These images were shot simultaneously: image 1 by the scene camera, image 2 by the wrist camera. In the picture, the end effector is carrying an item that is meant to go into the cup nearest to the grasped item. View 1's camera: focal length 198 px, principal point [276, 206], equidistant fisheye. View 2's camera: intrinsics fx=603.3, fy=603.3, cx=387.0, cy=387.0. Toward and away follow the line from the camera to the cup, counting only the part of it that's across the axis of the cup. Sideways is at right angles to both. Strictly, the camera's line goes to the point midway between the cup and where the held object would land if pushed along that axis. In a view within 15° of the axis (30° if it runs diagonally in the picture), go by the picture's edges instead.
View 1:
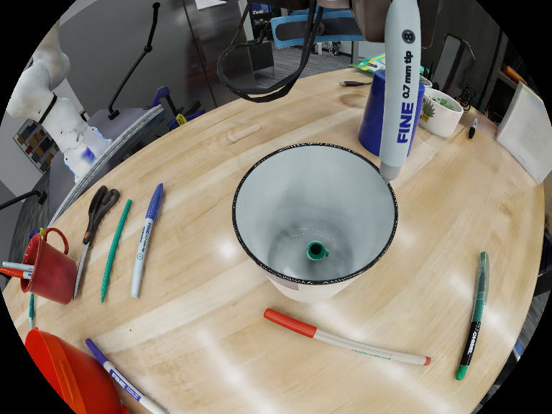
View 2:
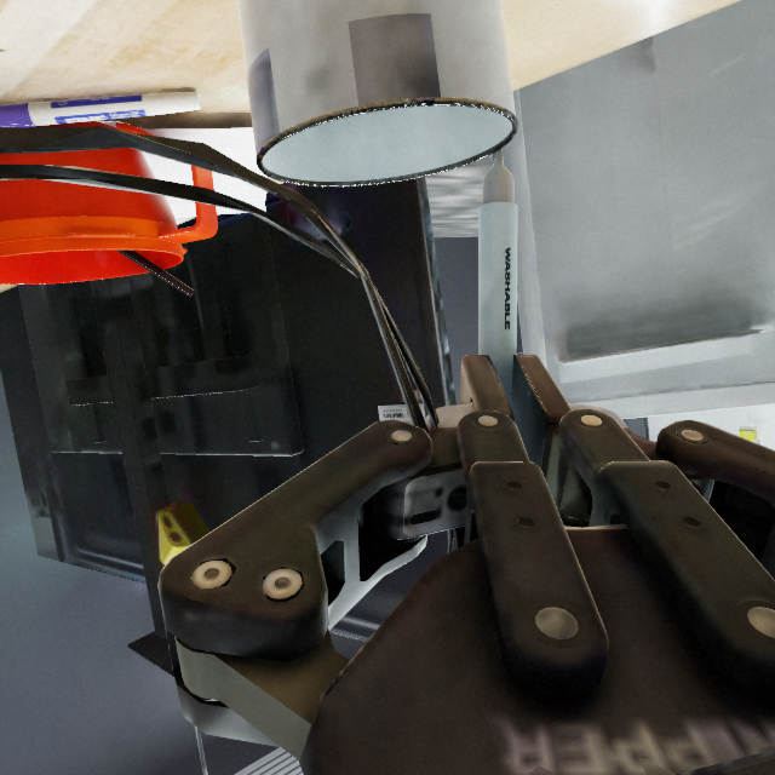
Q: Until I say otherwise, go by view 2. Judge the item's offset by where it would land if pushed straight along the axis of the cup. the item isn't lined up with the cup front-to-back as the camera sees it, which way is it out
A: forward, toward the camera
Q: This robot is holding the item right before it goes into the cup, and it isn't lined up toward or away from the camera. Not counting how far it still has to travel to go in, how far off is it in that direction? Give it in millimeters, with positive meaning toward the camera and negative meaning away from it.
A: +2 mm
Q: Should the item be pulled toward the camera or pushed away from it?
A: pushed
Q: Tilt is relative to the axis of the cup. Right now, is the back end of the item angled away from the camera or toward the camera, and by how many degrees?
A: Toward the camera, 4.5 degrees
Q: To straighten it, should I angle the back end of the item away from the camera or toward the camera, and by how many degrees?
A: Away from the camera, 4.5 degrees
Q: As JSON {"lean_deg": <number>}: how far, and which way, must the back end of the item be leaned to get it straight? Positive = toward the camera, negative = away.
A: {"lean_deg": -4.5}
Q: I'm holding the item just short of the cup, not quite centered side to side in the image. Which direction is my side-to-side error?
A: Rightward.
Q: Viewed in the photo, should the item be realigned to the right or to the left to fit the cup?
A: Left
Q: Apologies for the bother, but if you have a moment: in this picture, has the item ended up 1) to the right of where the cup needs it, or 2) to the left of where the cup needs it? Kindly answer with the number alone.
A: 1
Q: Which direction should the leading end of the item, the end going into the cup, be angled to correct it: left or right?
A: left
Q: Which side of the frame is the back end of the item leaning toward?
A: Left
